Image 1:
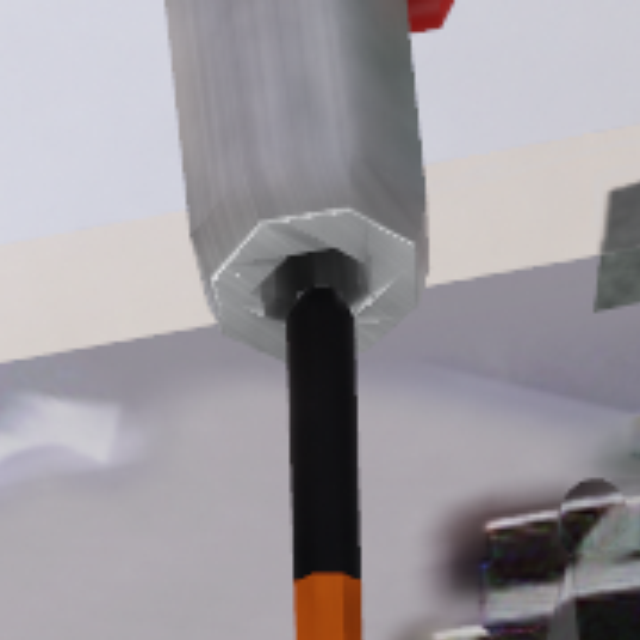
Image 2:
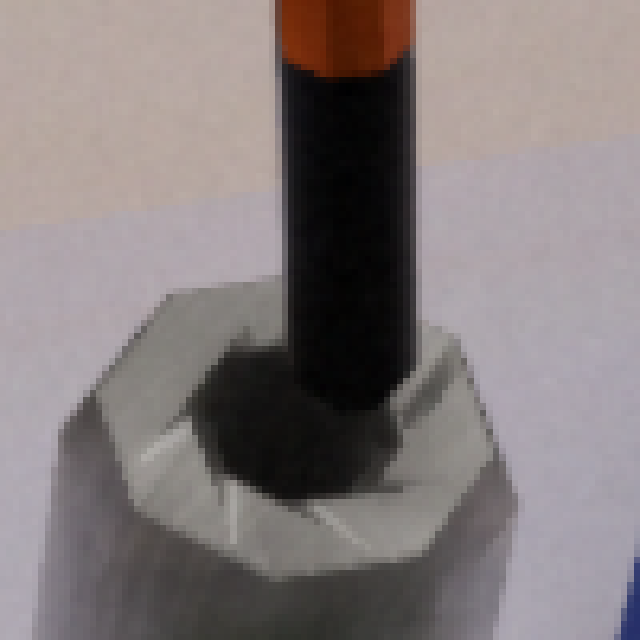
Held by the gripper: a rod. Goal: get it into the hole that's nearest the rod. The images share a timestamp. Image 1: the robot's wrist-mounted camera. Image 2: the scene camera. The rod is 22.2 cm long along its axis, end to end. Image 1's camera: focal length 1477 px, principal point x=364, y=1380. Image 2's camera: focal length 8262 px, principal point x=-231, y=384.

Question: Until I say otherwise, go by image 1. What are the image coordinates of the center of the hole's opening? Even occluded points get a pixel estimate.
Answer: x=316, y=292

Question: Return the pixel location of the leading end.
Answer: x=319, y=295

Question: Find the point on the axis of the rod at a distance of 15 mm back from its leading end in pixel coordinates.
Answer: x=323, y=455

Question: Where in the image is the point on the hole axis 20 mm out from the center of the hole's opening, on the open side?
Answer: x=337, y=488

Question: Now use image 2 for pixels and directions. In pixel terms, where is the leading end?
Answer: x=352, y=391

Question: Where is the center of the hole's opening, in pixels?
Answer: x=297, y=421

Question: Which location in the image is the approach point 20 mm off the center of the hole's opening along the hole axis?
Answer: x=337, y=181

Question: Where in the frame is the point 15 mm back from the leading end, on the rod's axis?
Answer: x=348, y=199

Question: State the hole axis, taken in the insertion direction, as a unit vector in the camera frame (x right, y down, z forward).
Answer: [-0.06, 0.64, 0.76]

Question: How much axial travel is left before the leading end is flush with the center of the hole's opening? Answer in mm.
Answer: 2.3 mm

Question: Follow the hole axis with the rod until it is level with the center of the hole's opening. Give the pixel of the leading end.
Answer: x=348, y=418

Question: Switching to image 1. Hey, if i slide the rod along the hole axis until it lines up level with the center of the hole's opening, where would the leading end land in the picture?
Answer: x=317, y=272

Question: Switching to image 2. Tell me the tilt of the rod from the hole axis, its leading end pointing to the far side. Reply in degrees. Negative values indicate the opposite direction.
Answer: -2.2

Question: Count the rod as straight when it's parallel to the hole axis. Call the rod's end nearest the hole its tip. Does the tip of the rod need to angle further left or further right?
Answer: Further left

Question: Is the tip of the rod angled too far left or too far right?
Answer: Too far right

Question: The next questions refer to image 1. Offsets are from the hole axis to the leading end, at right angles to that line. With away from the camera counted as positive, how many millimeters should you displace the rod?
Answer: 2.9 mm

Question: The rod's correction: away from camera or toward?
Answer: Away from the camera.
